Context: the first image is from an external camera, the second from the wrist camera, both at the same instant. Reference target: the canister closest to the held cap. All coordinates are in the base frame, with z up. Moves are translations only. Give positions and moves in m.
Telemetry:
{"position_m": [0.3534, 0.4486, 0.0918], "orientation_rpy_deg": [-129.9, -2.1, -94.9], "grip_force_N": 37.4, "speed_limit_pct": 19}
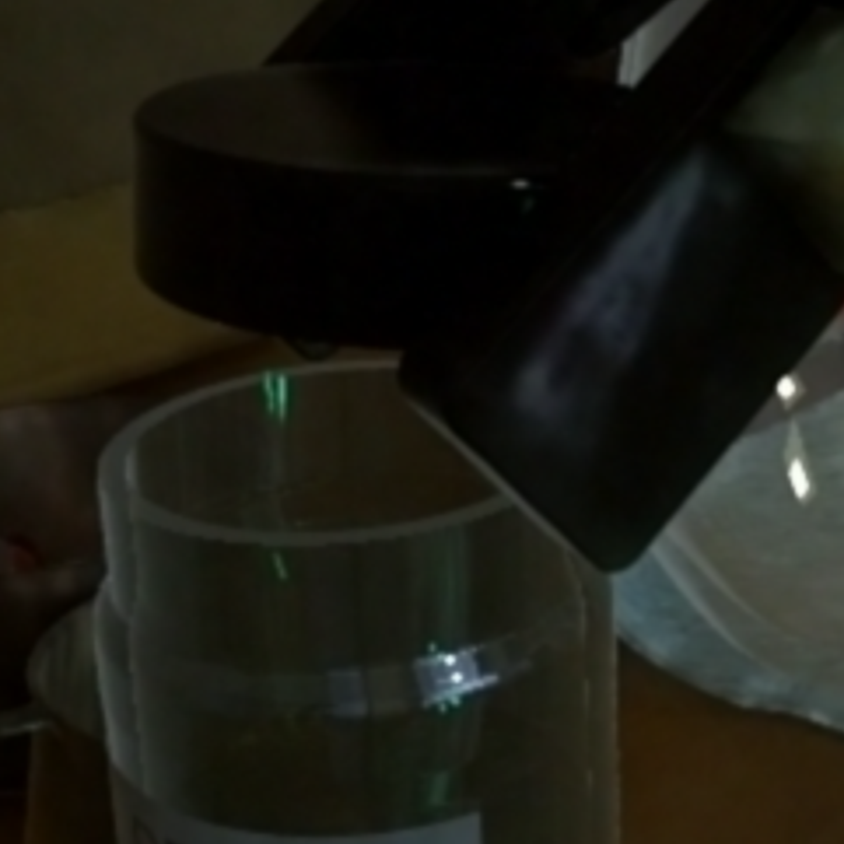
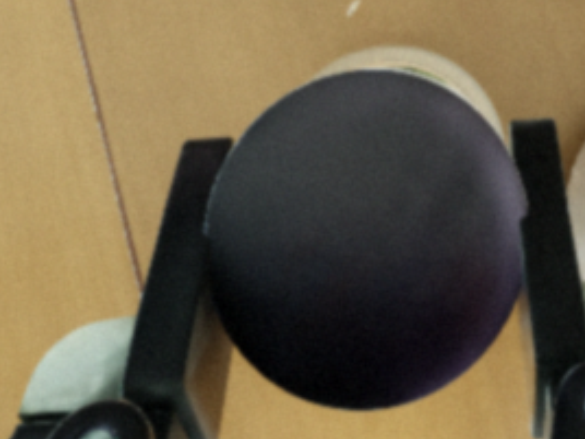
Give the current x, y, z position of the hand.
[0.3534, 0.4486, 0.0918]
